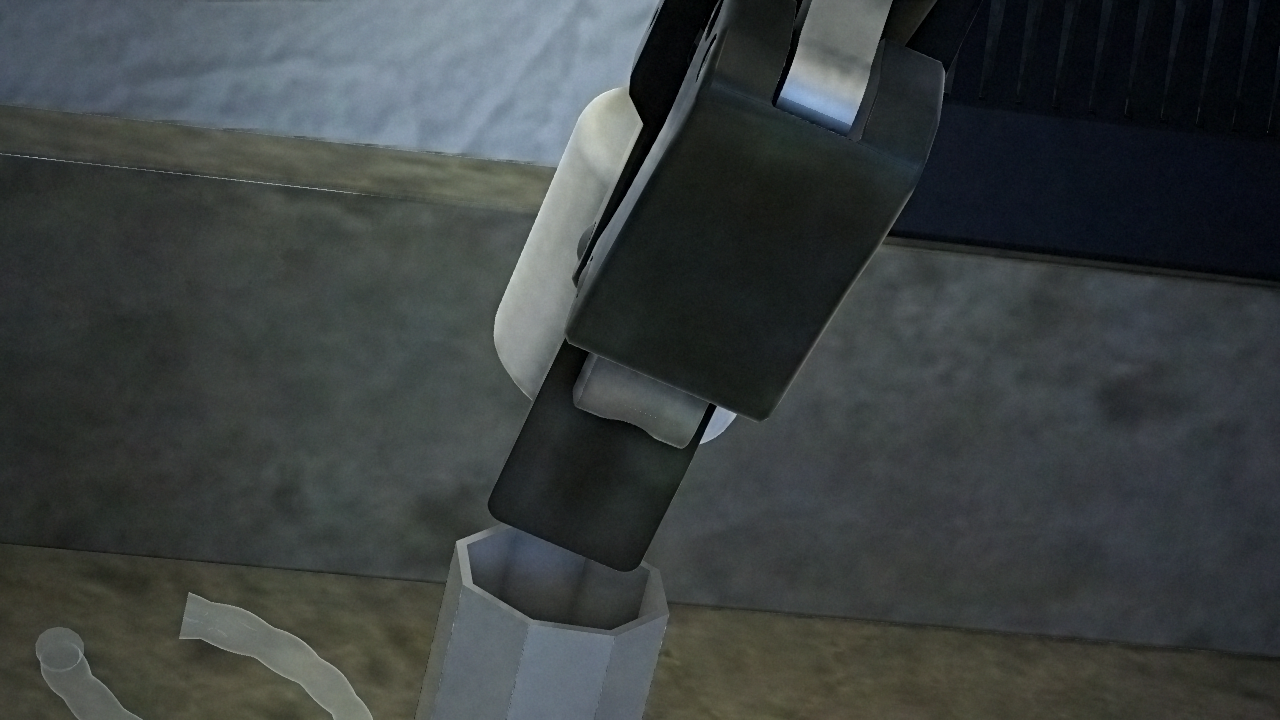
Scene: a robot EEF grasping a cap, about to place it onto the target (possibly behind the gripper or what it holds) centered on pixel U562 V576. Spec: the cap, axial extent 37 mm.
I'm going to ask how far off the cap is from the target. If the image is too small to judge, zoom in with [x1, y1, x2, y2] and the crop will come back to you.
[270, 200, 790, 720]
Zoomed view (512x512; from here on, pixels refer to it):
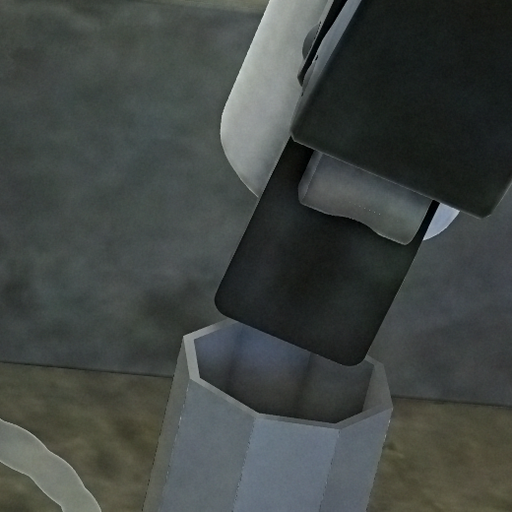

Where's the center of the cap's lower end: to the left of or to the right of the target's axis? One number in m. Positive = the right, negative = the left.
0.000

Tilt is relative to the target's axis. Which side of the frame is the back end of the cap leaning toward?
Right

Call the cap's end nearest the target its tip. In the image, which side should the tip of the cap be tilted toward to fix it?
Right

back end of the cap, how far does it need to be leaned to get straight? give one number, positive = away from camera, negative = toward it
+7°

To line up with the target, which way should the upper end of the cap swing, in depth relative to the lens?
Away from the lens

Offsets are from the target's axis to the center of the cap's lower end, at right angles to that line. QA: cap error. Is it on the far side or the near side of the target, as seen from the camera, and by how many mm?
Far side, 8 mm

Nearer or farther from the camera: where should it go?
nearer
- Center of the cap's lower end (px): (337,171)
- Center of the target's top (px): (287,370)
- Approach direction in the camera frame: [-0.22, 0.88, 0.43]

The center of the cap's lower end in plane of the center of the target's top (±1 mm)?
No
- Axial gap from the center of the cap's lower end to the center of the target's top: 0.027 m
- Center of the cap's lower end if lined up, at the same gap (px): (330,196)
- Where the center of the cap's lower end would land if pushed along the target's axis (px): (294,343)
